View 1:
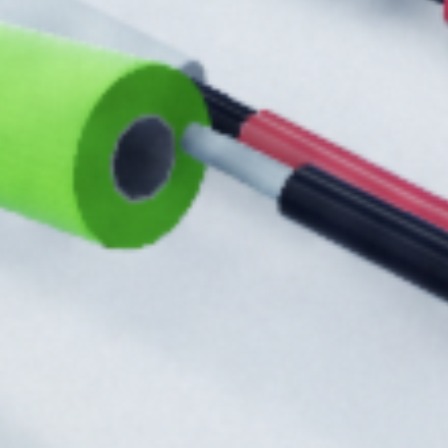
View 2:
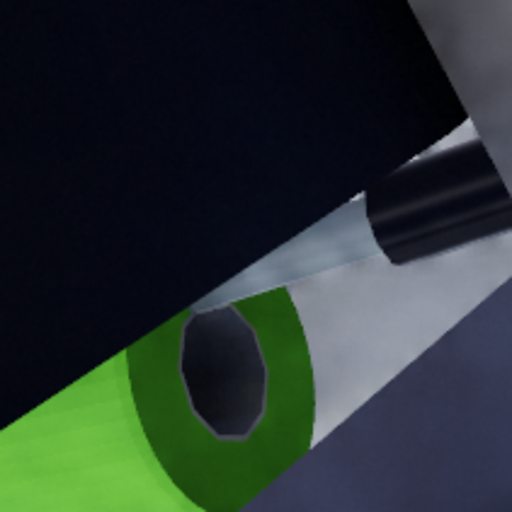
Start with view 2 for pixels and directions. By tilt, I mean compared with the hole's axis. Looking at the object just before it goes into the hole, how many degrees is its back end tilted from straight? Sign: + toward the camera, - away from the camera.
-9°

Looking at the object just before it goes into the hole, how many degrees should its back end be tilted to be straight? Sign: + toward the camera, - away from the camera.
+9°

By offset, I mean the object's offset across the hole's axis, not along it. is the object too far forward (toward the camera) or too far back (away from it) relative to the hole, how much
too far forward, 1.8 mm

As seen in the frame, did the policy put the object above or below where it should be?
Above

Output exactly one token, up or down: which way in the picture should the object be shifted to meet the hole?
down

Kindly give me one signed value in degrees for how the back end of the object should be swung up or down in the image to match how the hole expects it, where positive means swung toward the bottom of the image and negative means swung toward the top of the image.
+4°

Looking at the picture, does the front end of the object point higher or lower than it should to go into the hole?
lower
